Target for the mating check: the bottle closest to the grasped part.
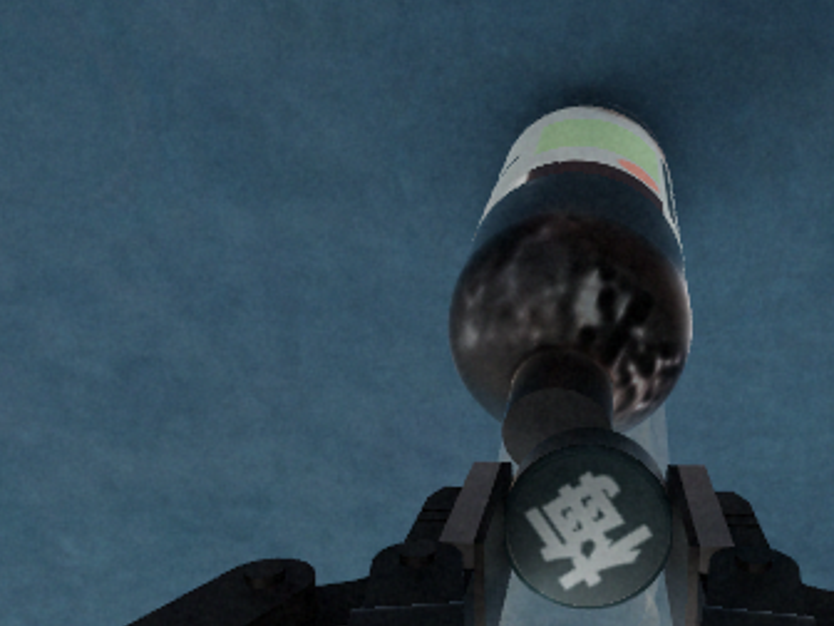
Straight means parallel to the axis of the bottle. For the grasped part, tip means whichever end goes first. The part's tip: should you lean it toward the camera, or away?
toward

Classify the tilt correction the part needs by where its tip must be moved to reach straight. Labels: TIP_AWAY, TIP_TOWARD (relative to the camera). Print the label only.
TIP_TOWARD

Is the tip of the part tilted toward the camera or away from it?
away

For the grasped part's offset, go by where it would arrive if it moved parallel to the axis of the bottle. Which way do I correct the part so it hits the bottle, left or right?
left

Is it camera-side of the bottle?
Yes.
